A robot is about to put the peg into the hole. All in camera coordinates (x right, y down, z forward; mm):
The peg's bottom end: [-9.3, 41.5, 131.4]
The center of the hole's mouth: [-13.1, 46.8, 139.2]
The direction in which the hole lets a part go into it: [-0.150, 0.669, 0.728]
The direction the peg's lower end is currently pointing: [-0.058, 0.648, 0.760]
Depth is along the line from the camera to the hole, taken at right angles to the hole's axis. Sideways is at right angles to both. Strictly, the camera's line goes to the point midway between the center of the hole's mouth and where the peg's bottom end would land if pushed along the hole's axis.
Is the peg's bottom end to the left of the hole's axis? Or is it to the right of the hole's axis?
Right

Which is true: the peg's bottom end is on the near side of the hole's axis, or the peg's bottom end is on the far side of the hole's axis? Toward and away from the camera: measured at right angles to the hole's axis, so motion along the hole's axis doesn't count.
Near side

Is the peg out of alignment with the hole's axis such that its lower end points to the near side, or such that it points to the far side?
Far side

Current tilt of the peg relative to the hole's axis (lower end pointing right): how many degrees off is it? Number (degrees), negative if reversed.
5
